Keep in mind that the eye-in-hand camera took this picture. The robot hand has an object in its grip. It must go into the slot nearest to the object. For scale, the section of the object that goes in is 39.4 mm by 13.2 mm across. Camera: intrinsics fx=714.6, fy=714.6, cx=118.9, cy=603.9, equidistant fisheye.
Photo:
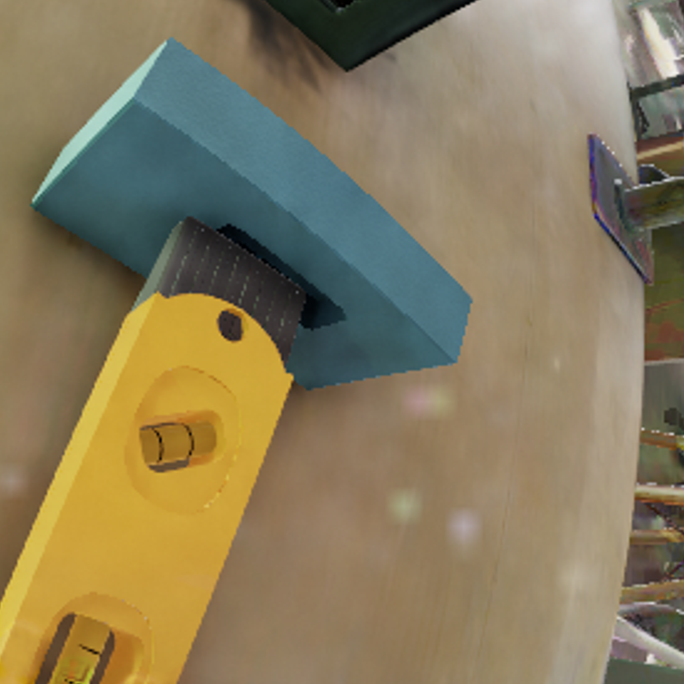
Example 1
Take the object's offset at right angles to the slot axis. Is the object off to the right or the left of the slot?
It's off to the left.
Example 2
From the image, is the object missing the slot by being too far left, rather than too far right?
Yes
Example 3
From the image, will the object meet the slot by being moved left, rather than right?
No
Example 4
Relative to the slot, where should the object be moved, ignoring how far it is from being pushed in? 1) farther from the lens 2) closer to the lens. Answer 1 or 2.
1
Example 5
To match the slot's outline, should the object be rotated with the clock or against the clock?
with
